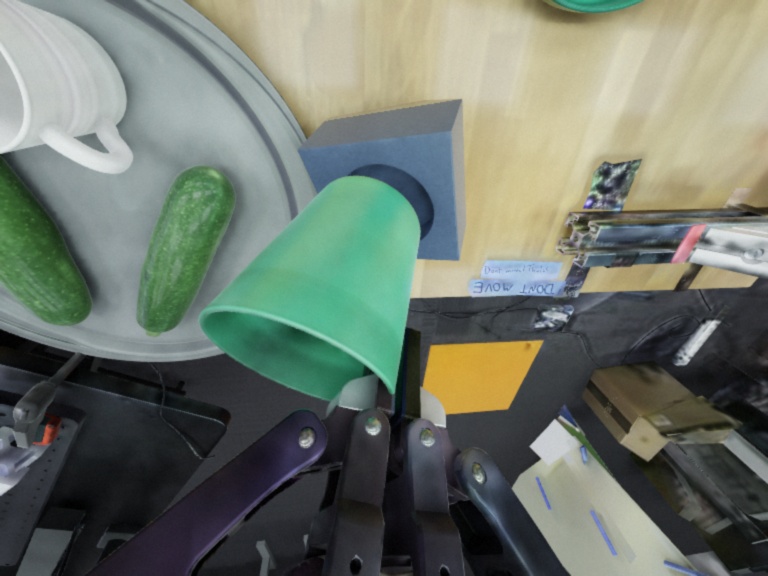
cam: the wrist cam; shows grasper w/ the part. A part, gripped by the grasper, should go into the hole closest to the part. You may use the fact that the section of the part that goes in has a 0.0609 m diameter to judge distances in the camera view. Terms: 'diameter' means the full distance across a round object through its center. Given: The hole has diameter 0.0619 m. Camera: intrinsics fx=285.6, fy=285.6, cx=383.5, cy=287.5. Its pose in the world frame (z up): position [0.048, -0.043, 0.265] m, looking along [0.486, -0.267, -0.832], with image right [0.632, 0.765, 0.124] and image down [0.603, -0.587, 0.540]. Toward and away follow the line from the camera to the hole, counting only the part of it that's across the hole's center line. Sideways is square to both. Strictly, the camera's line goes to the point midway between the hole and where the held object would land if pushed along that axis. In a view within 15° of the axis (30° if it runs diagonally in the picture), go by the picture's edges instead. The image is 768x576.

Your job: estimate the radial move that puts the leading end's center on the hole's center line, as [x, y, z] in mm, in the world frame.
[10.2, -6.8, -4.1]

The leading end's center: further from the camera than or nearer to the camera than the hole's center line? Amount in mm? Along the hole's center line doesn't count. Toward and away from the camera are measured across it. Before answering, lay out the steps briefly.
Leading end at (368, 223), hole at (385, 211)
Gap along the axis ≈ 28.3 mm
Pushed straight in, it lands at (384, 193)
Its miss has a component of 15.3 px nearer to the camera
Scale that way ≈ 1.3 px/mm
Offset = 15.3 / 1.3 = 11.8 mm
Answer: 11.8 mm nearer

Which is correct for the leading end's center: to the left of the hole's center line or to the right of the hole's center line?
left

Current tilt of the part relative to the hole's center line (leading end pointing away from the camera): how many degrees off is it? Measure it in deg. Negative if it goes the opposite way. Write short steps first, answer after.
If it were straight, the part would be seen about 45° from end-on
It's seen about 44° from end-on
Its tail end leans 45 - 44 = 1° nearer to the camera, so its leading end points further from the camera
Answer: 1

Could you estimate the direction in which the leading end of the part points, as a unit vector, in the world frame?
[0.00, 0.51, -0.86]

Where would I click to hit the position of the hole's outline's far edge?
(370, 240)

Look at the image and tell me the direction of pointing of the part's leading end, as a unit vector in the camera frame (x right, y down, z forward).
[0.28, -0.76, 0.58]

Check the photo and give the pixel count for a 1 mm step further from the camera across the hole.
1.2

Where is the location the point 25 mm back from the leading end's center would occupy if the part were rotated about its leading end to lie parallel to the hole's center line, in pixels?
(352, 255)
